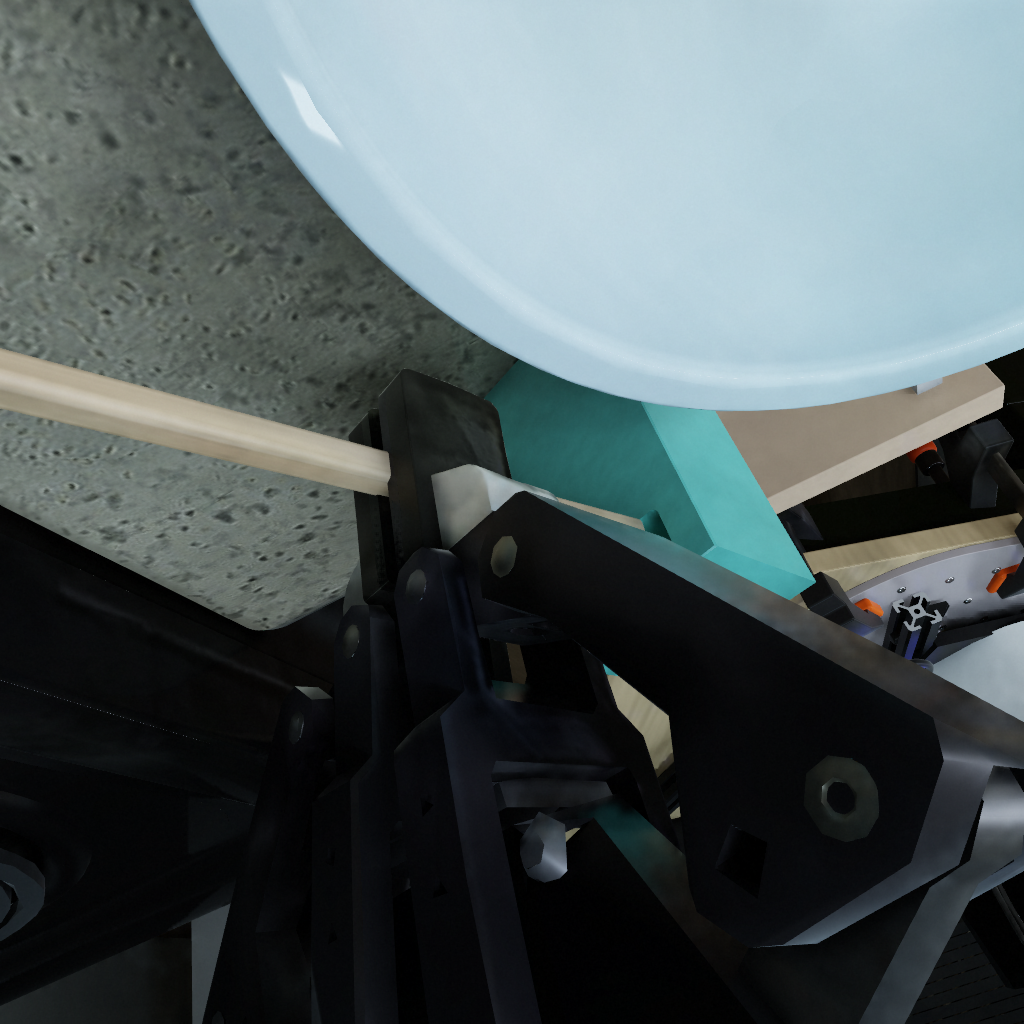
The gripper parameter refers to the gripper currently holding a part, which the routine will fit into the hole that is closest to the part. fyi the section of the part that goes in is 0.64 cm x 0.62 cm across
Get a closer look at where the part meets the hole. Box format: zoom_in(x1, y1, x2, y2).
zoom_in(560, 470, 680, 590)
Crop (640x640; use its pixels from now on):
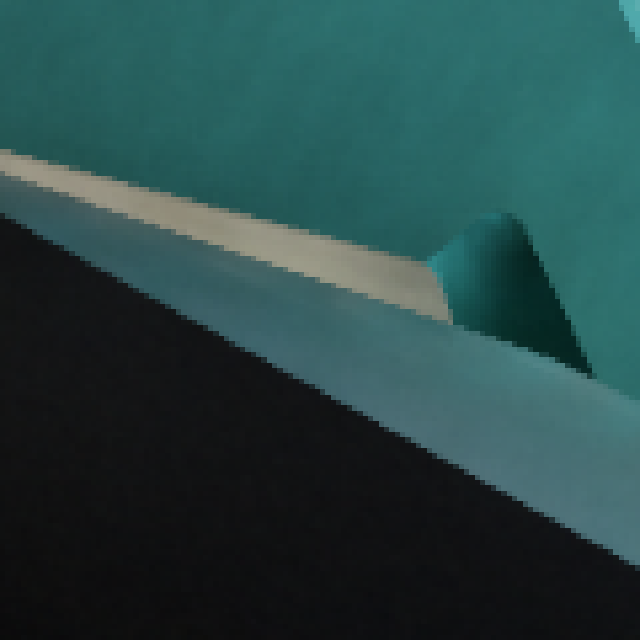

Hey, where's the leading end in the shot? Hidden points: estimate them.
(404, 360)

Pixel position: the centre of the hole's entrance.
(462, 372)

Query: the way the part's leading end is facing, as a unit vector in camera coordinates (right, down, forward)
[0.76, 0.19, 0.62]

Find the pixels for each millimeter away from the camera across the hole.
19.0

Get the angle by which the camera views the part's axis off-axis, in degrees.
43 degrees

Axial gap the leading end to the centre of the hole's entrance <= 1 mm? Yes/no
yes

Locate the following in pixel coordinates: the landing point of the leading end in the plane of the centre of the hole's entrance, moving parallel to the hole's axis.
(417, 364)

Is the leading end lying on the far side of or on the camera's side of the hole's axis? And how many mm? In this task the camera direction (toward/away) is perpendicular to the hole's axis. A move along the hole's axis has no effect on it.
far side, 2.4 mm

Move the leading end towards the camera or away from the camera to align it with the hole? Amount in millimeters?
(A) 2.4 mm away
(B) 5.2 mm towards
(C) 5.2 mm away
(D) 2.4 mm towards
D

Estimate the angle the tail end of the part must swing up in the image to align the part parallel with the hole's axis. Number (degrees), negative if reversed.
+3

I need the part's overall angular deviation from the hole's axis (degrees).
3 degrees

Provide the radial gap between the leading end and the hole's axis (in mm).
2.4 mm
